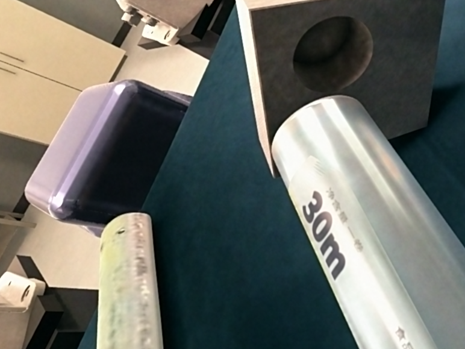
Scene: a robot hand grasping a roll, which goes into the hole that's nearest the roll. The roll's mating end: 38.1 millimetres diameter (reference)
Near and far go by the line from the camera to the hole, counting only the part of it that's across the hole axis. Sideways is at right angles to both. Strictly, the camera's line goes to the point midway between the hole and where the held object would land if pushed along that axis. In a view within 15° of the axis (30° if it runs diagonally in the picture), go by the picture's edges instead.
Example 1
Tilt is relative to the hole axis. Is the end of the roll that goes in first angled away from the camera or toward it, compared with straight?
toward
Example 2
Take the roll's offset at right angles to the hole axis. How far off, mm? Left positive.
22.6 mm
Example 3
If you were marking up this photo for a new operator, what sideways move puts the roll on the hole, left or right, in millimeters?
Right, 22.6 mm
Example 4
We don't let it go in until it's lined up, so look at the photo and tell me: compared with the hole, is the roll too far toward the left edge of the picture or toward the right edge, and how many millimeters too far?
Toward the left edge, 22.6 mm
